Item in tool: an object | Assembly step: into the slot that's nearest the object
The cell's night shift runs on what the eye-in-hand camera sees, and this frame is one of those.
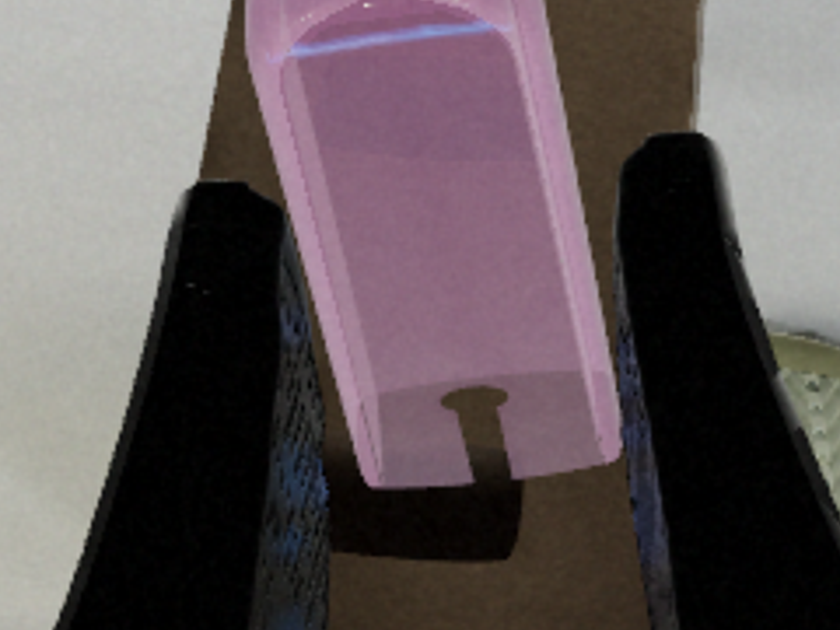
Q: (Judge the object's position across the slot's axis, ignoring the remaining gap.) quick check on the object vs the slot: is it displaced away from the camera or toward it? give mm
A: toward the camera, 3 mm
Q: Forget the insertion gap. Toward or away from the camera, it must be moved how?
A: Away from the camera
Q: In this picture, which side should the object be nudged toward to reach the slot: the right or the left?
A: It should be nudged toward the left.
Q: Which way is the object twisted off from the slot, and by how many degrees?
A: Counterclockwise, 12°
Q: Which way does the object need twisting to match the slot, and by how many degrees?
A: Clockwise, 12°
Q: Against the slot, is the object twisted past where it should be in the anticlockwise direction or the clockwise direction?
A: anticlockwise
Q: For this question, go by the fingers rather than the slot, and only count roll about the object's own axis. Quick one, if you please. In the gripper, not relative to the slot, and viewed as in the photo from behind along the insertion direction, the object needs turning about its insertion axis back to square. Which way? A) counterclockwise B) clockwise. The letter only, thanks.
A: B
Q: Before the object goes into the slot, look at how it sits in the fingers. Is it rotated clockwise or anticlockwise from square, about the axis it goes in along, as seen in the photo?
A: It's rotated anticlockwise from square.
